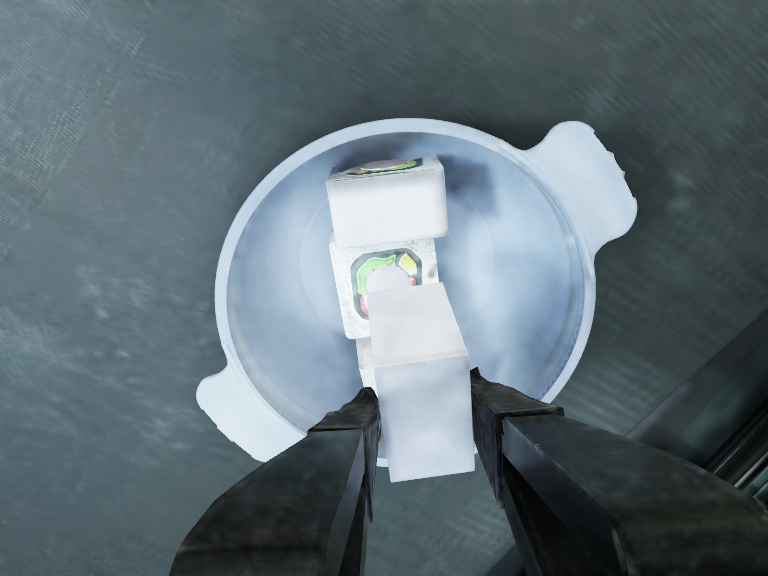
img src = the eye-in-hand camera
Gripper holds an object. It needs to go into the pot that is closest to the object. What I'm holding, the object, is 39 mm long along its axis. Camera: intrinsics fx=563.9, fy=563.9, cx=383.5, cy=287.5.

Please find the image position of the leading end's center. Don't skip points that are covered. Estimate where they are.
(409, 338)

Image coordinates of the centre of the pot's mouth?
(406, 313)

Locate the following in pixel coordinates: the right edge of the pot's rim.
(583, 278)

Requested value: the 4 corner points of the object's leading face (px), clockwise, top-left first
(366, 289), (441, 279), (449, 382), (380, 391)

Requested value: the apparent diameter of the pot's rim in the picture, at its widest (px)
358

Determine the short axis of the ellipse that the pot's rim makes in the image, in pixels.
323

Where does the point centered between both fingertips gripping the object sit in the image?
(420, 392)

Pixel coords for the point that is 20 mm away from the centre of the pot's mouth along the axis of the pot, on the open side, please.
(412, 341)

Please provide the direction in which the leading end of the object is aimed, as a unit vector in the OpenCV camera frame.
[-0.07, -0.46, 0.89]

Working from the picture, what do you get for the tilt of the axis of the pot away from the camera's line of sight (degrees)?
24

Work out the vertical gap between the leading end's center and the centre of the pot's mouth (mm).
12

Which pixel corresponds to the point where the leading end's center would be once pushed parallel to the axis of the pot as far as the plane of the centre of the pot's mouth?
(406, 322)

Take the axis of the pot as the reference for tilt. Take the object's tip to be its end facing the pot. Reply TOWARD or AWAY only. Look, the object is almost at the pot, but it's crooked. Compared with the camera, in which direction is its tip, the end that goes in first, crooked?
TOWARD

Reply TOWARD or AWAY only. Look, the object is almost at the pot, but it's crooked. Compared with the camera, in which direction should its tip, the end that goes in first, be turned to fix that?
AWAY

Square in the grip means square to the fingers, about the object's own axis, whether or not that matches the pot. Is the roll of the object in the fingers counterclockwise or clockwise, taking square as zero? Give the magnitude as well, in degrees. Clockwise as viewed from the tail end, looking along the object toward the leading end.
3° counterclockwise

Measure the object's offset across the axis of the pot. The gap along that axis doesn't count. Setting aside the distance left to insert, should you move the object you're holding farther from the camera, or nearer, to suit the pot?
Nearer

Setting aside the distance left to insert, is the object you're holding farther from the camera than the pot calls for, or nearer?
Farther

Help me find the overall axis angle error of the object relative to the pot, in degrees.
7
